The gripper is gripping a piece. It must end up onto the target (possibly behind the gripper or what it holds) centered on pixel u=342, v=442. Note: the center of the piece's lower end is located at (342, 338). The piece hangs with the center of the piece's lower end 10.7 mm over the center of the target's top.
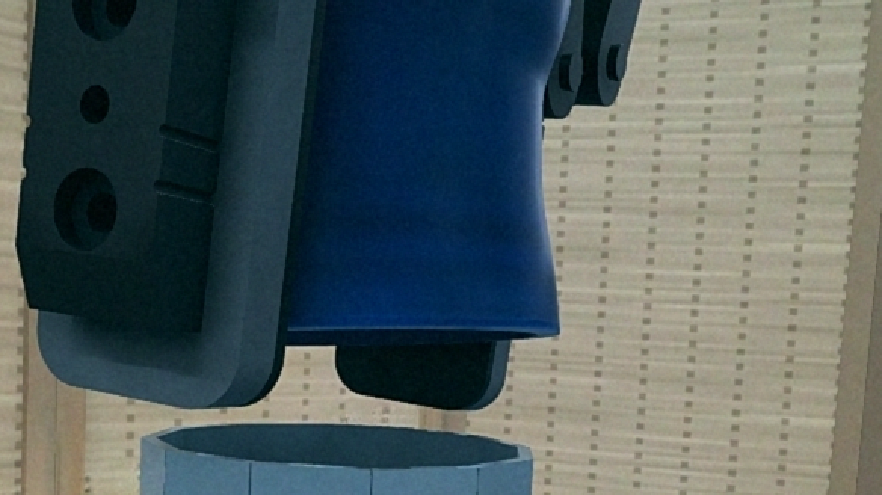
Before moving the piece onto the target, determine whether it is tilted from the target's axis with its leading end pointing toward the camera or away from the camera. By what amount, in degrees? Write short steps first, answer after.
If it were straight, the piece would be seen about 89° from end-on
It's seen about 92° from end-on
Its upper end leans 92 - 89 = 3° away from the camera, so its leading end points toward the camera
=> toward, 3°

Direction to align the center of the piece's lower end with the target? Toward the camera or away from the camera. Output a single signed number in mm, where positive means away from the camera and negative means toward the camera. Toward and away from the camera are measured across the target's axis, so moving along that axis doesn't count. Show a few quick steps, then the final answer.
Leading end at (342, 338), target at (342, 442)
Gap along the axis ≈ 10.7 mm
Pushed straight on, it lands at (338, 436)
Its miss has a component of 5.2 px away from the camera
Scale that way ≈ 1.04 px/mm
Offset = 5.2 / 1.04 = 5.0 mm
=> -5.0

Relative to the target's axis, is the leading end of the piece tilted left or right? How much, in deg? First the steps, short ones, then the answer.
Leading end at (342, 338)
30 mm back along its center line: (336, 57)
If it were straight, that would be at (353, 53)
The difference has a component of 17.8 px left
At about 9.47 px/mm, that's 17.8 / 9.47 = 1.9 mm
Its upper end leans asin(1.9 / 30) = 4° that way, so its leading end points right
=> right, 4°

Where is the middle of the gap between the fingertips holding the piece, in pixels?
(314, 356)

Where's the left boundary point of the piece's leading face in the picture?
(121, 342)

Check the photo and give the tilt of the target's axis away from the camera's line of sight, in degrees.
83°
